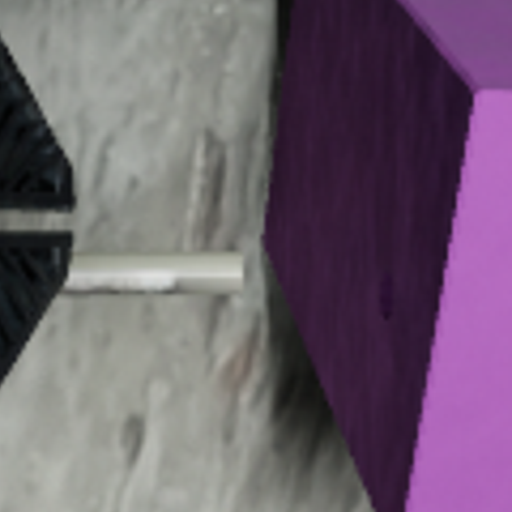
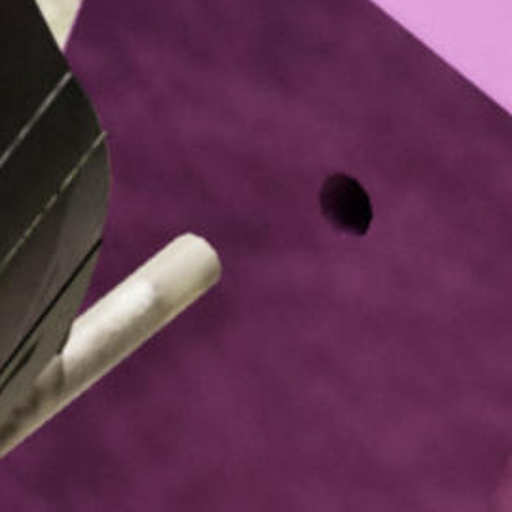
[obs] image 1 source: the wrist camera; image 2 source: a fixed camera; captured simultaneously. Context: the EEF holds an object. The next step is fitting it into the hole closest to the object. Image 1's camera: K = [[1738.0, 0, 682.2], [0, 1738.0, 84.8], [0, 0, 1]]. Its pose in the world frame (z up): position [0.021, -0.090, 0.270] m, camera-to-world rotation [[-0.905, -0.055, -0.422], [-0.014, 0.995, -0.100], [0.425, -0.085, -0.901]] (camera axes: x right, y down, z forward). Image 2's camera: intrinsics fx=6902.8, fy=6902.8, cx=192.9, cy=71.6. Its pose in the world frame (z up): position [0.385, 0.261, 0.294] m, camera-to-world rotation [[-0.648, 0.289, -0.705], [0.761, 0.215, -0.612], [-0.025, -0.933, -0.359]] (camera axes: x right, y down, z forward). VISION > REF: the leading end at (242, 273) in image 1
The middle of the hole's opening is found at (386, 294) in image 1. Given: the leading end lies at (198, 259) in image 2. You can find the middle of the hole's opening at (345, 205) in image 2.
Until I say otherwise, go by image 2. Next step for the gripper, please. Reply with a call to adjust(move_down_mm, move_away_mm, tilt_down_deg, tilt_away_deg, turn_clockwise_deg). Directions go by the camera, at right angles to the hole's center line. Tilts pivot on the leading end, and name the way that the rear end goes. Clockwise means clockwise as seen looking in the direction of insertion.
adjust(1.3, -2.0, -10, -5, 0)
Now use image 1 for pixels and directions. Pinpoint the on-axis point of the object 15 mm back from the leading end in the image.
(101, 274)
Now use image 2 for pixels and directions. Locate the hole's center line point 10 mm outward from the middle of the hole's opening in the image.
(270, 241)
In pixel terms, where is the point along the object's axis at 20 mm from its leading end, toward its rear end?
(48, 378)
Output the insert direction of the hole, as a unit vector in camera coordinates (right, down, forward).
[0.65, -0.29, 0.70]
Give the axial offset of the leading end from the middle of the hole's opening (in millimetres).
16.6 mm
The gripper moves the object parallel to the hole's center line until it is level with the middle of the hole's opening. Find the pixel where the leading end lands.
(324, 199)
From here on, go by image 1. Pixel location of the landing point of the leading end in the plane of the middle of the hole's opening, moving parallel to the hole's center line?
(387, 274)
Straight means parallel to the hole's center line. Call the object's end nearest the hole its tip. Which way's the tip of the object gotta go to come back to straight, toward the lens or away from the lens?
Away
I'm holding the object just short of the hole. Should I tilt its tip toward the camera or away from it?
Away from the camera.
